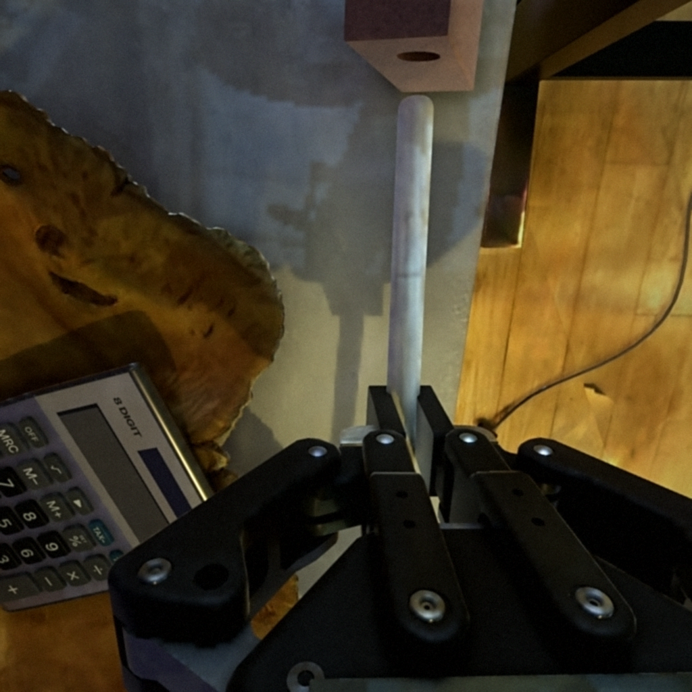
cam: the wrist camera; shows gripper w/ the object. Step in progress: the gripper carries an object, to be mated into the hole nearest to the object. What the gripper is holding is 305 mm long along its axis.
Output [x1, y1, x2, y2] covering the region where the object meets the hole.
[340, 40, 530, 230]
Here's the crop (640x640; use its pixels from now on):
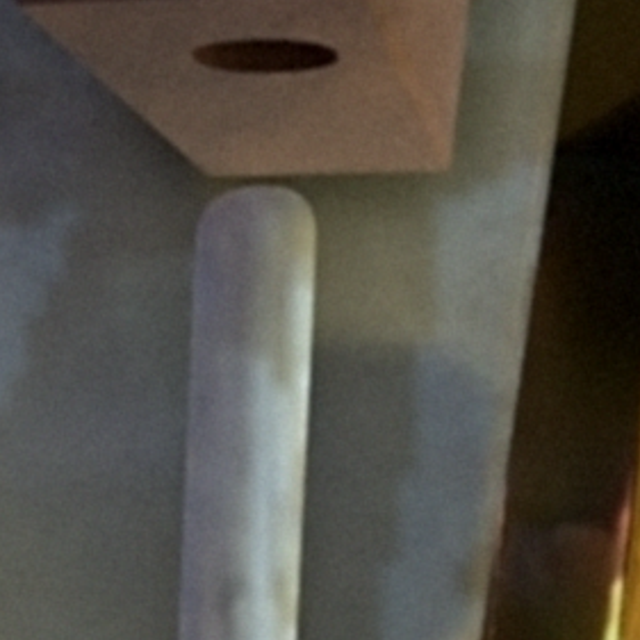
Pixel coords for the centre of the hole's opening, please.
[264, 56]
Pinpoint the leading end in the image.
[258, 191]
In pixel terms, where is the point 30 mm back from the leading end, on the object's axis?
[245, 523]
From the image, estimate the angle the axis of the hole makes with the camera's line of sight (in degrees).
76.3°
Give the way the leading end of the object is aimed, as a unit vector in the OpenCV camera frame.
[0.02, -0.99, -0.15]
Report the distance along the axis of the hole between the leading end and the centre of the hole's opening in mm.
10.5 mm
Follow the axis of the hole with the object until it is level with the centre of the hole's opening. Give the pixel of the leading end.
[268, 63]
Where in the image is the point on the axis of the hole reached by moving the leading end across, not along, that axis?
[254, 186]
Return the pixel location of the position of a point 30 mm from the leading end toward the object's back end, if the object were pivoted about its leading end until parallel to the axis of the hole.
[230, 527]
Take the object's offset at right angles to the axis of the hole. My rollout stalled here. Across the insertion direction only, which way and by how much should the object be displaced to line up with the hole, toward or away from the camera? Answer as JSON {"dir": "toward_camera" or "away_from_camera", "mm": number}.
{"dir": "toward_camera", "mm": 2.3}
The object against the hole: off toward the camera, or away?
away
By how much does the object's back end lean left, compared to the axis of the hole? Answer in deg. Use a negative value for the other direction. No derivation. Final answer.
-2.6
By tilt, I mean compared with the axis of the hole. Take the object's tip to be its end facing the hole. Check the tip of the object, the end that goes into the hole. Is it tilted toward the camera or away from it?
Away from it
